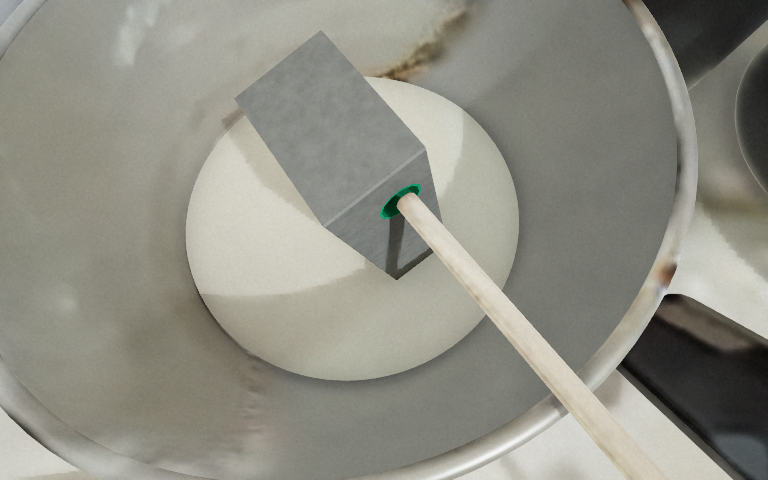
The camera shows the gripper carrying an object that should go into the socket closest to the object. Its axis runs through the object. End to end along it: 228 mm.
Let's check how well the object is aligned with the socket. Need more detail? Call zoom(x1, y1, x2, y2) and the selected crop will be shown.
zoom(350, 140, 500, 290)
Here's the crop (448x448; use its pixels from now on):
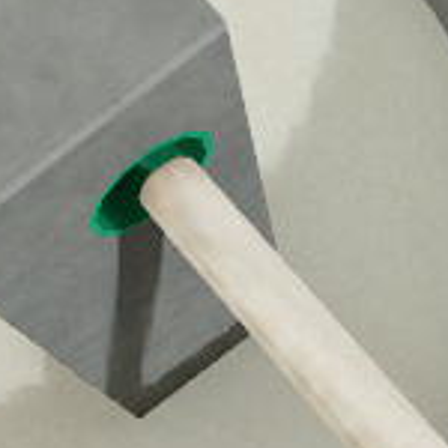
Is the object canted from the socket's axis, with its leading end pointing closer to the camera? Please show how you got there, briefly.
If it were straight, the object would be seen about 69° from end-on
It's seen about 64° from end-on
Its tail end leans 69 - 64 = 5° closer to the camera, so its leading end points farther from the camera
Final answer: No
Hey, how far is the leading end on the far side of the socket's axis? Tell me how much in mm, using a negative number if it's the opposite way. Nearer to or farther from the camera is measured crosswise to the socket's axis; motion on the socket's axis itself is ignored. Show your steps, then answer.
Leading end at (163, 177), socket at (151, 185)
Gap along the axis ≈ 1.6 mm
Pushed straight in, it lands at (150, 162)
Its miss has a component of 18.4 px closer to the camera
Scale that way ≈ 4.81 px/mm
Offset = 18.4 / 4.81 = 3.8 mm
Final answer: -3.8
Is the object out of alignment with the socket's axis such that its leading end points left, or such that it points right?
Left
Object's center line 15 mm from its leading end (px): (288, 323)
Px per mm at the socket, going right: 12.6
